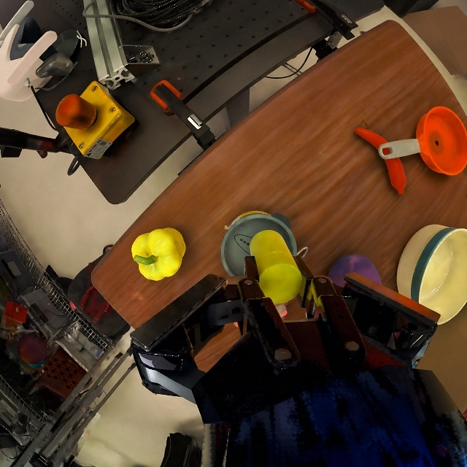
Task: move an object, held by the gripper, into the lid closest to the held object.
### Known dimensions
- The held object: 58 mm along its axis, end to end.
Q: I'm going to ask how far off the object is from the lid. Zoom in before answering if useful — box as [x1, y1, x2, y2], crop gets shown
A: [200, 170, 350, 320]
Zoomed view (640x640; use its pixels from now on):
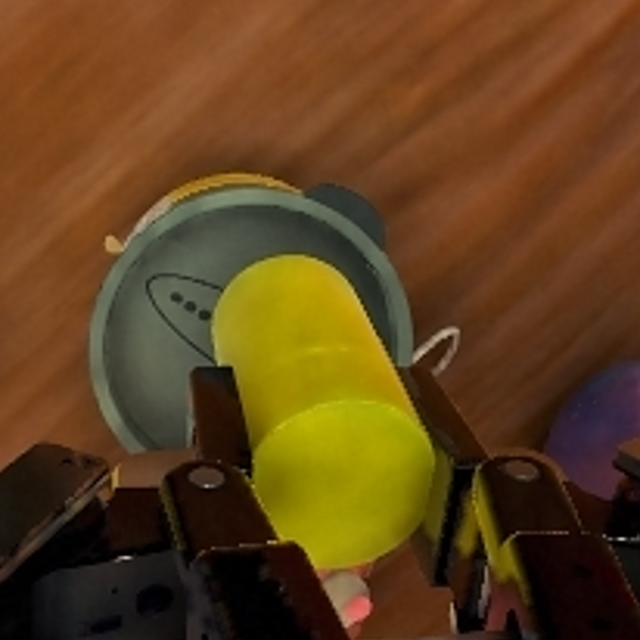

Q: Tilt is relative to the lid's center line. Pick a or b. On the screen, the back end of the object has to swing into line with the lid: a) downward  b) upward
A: b

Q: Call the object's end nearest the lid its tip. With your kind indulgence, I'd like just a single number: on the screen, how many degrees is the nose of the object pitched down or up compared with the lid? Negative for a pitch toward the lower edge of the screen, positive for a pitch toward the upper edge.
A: +11°

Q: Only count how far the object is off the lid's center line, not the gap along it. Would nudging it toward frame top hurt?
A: Yes

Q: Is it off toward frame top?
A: Yes

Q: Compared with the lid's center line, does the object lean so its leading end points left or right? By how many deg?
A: 2° left

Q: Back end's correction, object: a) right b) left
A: b
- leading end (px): [287, 325]
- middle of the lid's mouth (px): [252, 353]
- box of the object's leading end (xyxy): [212, 254, 360, 391]
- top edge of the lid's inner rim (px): [255, 204]
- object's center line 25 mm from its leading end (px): [306, 384]
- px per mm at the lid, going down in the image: 4.8
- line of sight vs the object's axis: 26°
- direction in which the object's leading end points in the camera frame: [0.00, -0.36, 0.93]
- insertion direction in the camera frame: [0.04, -0.17, 0.98]
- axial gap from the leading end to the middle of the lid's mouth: 3.5 mm
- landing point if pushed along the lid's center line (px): [285, 321]
